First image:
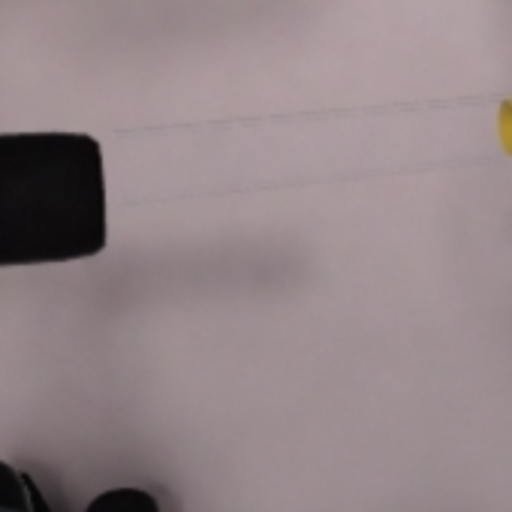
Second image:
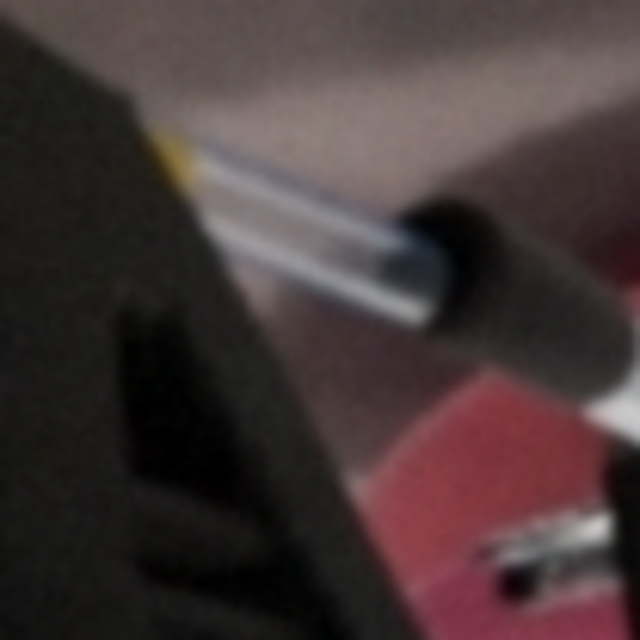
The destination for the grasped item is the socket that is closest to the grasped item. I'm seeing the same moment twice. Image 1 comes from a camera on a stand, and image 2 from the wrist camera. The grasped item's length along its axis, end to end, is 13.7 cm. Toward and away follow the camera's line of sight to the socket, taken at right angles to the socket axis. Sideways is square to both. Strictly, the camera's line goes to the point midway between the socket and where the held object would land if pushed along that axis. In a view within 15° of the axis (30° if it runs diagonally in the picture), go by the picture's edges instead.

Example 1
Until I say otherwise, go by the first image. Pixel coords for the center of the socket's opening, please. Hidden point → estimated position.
[99, 194]
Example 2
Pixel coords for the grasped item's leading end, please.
[116, 168]
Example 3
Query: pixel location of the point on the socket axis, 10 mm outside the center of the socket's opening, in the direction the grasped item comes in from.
[234, 188]
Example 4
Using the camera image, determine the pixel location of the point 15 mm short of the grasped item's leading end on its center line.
[314, 147]
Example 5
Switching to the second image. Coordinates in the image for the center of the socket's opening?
[432, 259]
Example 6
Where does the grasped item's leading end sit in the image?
[410, 280]
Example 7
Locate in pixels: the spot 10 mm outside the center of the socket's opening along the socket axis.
[362, 215]
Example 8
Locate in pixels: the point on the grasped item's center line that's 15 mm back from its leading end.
[299, 234]
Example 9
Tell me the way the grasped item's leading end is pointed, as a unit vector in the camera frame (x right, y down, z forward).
[0.59, 0.25, 0.77]
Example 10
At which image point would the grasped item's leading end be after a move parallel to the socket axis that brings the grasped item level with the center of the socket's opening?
[419, 285]
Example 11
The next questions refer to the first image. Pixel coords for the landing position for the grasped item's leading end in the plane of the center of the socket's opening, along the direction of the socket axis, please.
[98, 169]
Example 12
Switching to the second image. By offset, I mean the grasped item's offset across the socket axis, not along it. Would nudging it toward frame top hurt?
No
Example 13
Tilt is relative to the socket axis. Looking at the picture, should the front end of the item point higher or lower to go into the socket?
lower
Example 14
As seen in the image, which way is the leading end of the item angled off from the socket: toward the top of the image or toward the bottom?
top
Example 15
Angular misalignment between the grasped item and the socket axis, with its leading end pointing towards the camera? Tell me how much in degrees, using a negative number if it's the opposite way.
-2.9
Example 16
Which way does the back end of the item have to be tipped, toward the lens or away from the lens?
Away from the lens
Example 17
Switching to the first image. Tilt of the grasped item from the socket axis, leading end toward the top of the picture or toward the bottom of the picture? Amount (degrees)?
4.0 deg down
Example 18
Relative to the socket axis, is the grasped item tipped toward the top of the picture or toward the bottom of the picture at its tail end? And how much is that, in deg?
4.0 deg up
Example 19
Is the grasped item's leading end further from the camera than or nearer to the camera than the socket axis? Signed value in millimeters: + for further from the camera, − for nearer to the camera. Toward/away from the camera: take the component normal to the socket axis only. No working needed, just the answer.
-0.1
